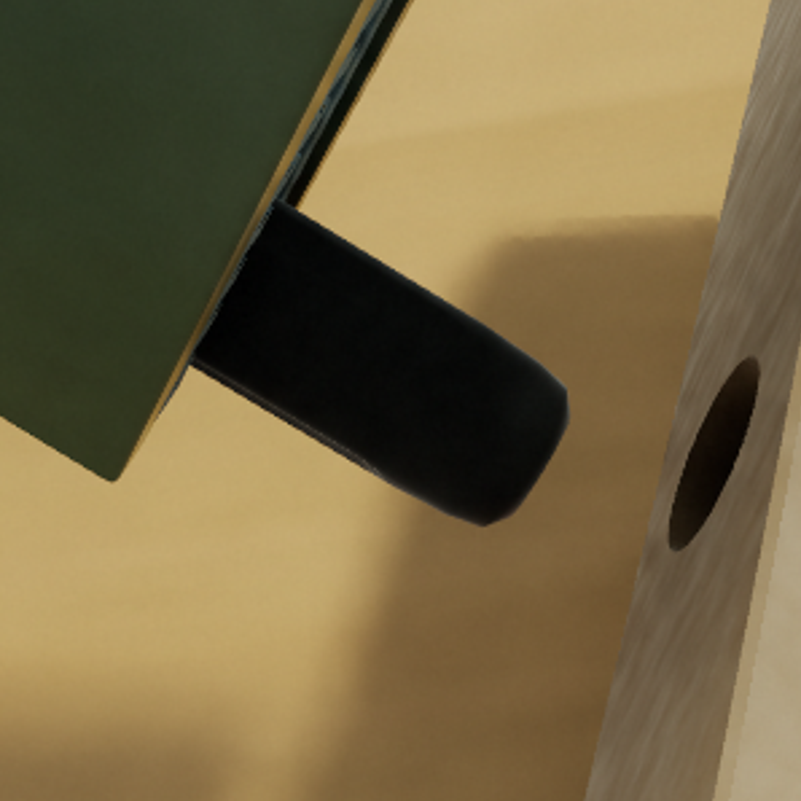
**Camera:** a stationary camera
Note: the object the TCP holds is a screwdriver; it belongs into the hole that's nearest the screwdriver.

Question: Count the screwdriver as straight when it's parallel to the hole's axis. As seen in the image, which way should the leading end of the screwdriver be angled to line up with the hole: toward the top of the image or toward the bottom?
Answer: top

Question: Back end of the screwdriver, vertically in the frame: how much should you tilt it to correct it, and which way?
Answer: 9.3°, down

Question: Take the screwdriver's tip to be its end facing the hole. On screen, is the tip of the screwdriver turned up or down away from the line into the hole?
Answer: down

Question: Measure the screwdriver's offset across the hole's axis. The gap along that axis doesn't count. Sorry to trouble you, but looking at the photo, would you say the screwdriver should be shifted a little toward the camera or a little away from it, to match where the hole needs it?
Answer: toward

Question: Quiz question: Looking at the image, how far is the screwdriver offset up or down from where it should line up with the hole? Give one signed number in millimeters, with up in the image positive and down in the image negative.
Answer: -4.1 mm

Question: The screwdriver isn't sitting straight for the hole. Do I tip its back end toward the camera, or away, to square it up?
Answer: Toward

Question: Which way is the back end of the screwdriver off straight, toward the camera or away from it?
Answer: Away from the camera, by 2.1°.

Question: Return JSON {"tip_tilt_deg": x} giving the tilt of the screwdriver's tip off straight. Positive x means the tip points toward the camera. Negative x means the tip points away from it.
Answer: {"tip_tilt_deg": 2.1}
